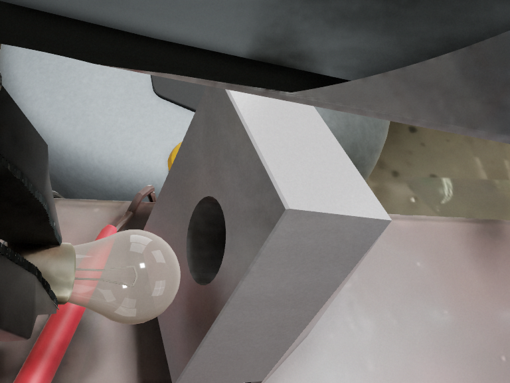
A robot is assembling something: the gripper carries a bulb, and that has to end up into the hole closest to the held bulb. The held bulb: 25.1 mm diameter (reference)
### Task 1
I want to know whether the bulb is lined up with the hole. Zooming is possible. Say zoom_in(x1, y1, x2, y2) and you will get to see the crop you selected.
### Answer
zoom_in(20, 133, 270, 383)
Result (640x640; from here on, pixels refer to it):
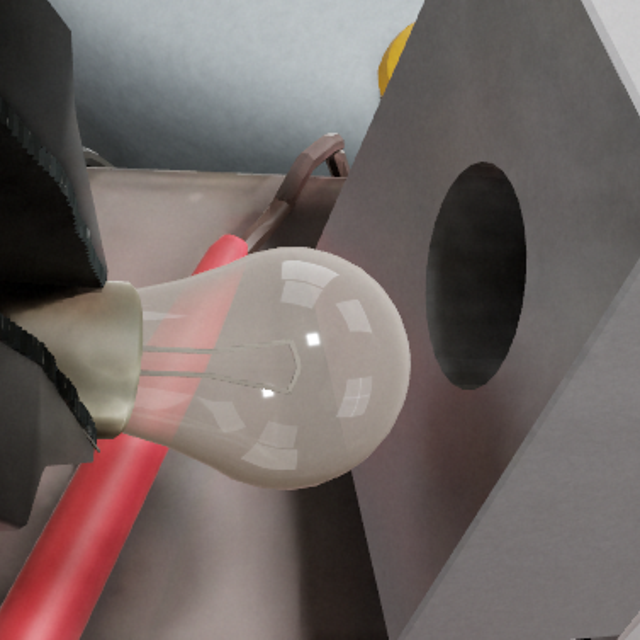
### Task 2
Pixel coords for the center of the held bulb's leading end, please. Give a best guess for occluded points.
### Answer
(401, 371)
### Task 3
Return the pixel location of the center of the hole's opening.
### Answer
(472, 274)
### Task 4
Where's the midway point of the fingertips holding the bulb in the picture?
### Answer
(75, 369)
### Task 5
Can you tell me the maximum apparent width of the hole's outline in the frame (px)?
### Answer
228
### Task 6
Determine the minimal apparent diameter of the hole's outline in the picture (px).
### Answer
99
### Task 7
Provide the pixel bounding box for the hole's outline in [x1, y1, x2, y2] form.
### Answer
[425, 162, 526, 389]
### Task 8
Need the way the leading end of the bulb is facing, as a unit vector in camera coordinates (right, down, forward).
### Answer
[0.86, 0.12, 0.50]
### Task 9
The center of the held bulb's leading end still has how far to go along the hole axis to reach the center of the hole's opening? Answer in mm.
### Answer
8 mm
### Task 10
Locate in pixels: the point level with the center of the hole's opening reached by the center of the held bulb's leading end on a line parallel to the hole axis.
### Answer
(463, 372)
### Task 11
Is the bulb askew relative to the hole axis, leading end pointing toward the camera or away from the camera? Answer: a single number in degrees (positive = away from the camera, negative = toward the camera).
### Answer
-1
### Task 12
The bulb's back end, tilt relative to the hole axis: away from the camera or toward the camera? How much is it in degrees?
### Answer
1° away
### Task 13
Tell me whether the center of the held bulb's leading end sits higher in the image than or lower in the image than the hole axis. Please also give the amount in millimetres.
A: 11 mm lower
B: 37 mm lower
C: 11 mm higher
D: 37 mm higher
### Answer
A
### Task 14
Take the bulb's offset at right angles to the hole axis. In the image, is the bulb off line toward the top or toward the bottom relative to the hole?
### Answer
Toward the bottom
